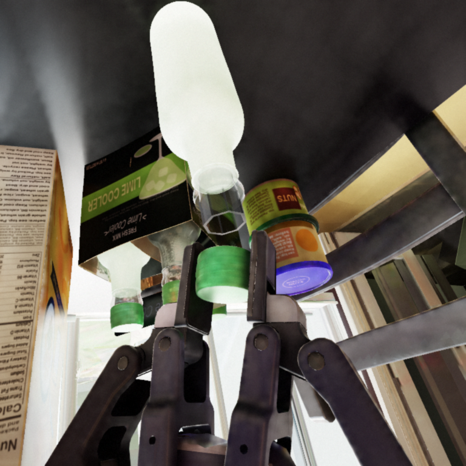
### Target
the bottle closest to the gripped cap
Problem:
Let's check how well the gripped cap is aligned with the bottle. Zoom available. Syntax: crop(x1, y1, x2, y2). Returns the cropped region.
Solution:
crop(160, 150, 310, 300)
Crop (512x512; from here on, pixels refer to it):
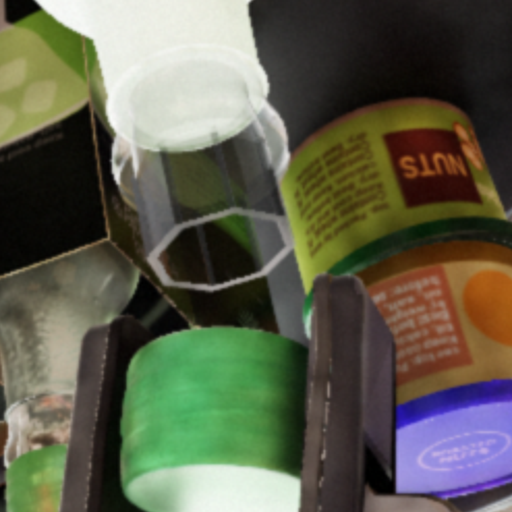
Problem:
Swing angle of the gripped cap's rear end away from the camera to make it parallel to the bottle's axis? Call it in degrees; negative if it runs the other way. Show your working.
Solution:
Leading end at (227,368)
10 mm back along its center line: (225,440)
If it were straight, that would be at (243,438)
The difference has a component of 0.8 px toward the camera
At about 2.86 px/mm, that's 0.8 / 2.86 = 0.3 mm
Its rear end leans asin(0.3 / 10) = 2° that way, so its leading end points away from the camera
Answer: 2
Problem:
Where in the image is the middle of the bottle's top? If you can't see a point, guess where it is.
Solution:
(222,252)
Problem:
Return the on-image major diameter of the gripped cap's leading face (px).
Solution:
198
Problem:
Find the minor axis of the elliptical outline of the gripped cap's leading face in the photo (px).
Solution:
83
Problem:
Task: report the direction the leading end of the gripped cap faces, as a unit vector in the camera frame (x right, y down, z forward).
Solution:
[0.02, -0.87, 0.50]
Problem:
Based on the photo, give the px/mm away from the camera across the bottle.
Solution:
3.7
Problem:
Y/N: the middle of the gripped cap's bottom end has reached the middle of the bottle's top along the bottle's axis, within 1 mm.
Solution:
no
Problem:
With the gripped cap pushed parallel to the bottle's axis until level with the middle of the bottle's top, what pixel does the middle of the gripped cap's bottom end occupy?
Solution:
(203,256)
